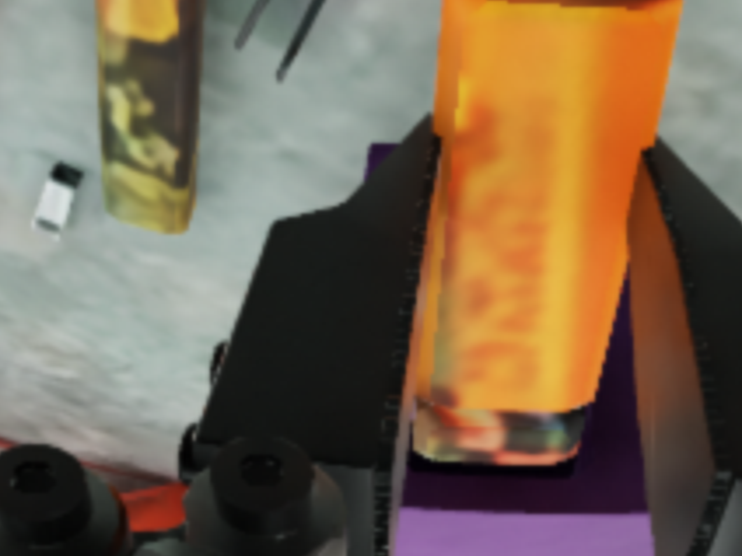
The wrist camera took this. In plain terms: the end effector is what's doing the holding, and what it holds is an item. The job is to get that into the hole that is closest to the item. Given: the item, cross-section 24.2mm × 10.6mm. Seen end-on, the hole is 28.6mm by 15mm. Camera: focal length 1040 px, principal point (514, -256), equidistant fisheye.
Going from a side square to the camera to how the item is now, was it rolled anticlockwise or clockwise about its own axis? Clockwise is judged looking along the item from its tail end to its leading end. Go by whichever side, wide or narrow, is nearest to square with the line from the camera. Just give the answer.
Anticlockwise
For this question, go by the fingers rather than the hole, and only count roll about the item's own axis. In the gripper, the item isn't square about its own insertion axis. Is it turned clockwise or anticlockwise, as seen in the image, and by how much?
anticlockwise, 4°
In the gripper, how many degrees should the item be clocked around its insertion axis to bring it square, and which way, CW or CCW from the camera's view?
4° CW
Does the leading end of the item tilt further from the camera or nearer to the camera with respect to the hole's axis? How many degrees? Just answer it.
Nearer, 7°
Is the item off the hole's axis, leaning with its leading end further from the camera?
No
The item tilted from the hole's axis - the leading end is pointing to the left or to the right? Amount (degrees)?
Left, 2°
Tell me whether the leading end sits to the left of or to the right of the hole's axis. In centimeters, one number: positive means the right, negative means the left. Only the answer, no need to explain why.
0.0
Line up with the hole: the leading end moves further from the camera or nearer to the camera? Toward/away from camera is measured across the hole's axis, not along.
Further
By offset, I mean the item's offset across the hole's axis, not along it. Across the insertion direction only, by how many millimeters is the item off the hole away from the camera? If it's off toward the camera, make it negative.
-2 mm
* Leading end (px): (493, 442)
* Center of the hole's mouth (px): (495, 434)
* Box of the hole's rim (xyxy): [396, 388, 593, 478]
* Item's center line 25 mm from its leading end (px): (510, 336)
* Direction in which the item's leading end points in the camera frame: [-0.10, 0.96, 0.27]
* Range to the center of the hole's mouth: 16.4 cm
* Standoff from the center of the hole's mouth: 0.2 cm
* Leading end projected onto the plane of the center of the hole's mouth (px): (492, 447)
